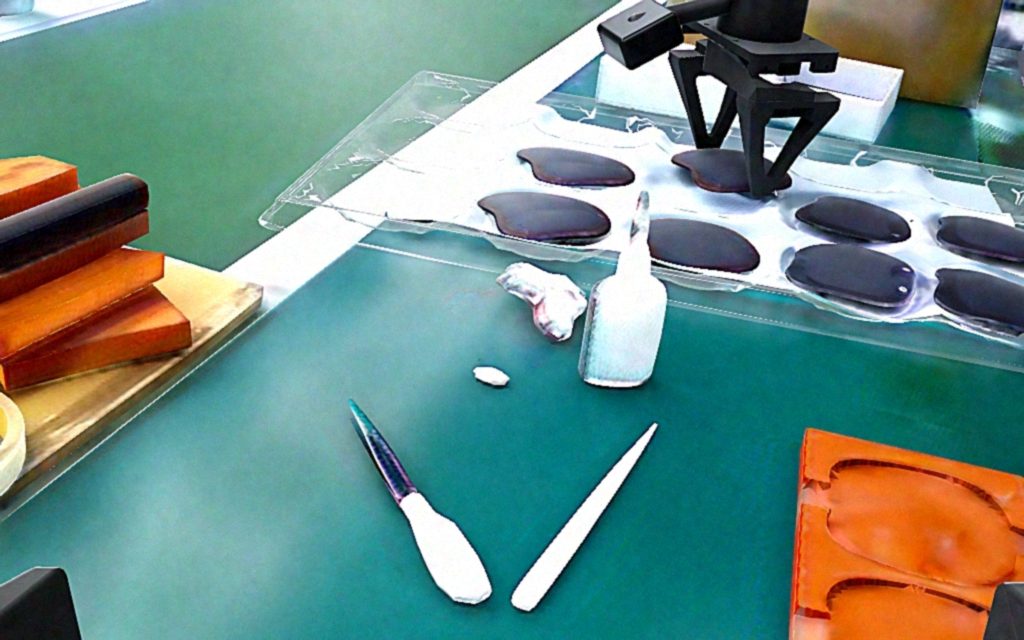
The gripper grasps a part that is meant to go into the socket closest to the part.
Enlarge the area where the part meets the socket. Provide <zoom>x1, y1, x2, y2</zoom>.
<zoom>600, 60, 860, 320</zoom>
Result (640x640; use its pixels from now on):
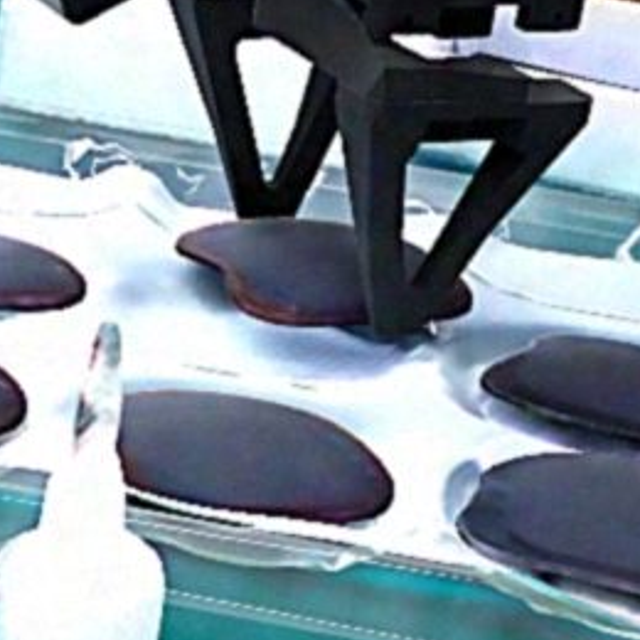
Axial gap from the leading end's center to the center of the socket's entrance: 5.4 mm
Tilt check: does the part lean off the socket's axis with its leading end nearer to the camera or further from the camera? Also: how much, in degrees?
Further, 1°
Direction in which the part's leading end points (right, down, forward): [-0.08, 0.87, 0.48]
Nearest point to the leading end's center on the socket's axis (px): [274, 297]
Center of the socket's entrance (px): [270, 315]
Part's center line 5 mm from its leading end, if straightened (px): [324, 262]
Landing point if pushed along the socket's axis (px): [317, 296]
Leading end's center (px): [320, 278]
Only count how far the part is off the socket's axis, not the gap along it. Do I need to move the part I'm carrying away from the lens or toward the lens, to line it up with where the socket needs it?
I need to move it toward the lens.
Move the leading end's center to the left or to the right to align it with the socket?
Left
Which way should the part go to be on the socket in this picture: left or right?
left
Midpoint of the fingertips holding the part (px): [327, 283]
